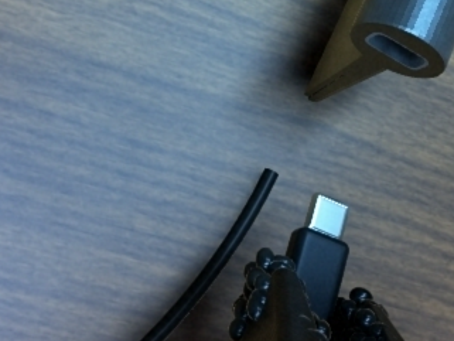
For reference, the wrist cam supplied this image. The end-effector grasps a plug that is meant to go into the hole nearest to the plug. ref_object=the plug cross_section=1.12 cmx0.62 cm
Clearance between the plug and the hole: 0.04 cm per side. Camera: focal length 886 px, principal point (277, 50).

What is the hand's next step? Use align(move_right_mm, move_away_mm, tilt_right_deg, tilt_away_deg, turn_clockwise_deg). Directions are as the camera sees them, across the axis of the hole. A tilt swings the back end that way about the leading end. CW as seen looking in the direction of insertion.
align(0.2, -1.8, -8, 2, -2)

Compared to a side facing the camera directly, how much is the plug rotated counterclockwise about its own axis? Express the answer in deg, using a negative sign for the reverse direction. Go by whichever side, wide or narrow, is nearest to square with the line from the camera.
-22.4
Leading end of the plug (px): (332, 198)
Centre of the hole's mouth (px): (396, 51)
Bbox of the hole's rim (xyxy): [365, 32, 428, 69]
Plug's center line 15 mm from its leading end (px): (312, 273)
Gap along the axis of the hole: 33.7 mm
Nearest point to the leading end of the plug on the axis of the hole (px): (334, 196)
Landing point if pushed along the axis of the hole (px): (394, 54)
